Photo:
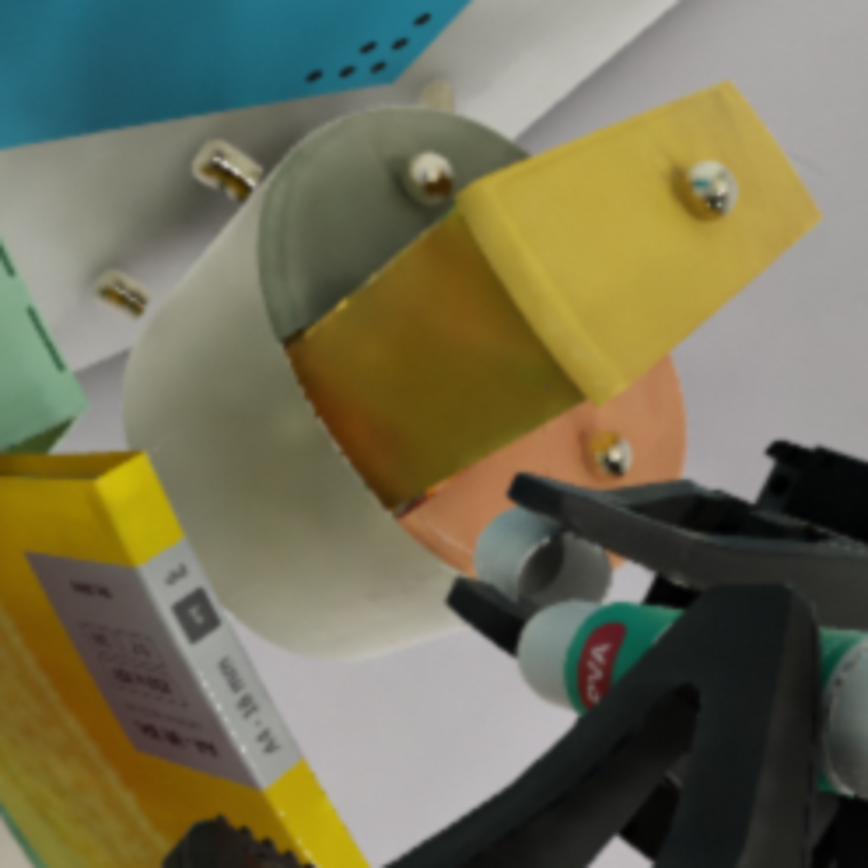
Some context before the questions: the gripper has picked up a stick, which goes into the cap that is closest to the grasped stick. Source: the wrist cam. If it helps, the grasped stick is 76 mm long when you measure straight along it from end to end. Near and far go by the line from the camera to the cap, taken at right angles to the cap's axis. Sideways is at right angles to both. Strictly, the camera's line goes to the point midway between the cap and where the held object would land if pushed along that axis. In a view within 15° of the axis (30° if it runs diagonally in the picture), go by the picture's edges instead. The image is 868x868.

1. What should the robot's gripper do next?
Swing the stick's tail end 15° toward the bottom of the picture, pivoting on its leading end. Shift the stick 9.6 mm toward the top of the picture and 4.2 mm away from the viewer. Then push it straight in.
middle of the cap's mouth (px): (563, 584)
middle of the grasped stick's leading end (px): (556, 650)
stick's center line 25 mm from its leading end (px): (657, 674)
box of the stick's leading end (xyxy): [514, 602, 596, 697]
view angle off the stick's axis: 36°
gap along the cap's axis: 18.5 mm
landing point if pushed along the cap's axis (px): (512, 613)
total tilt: 15°
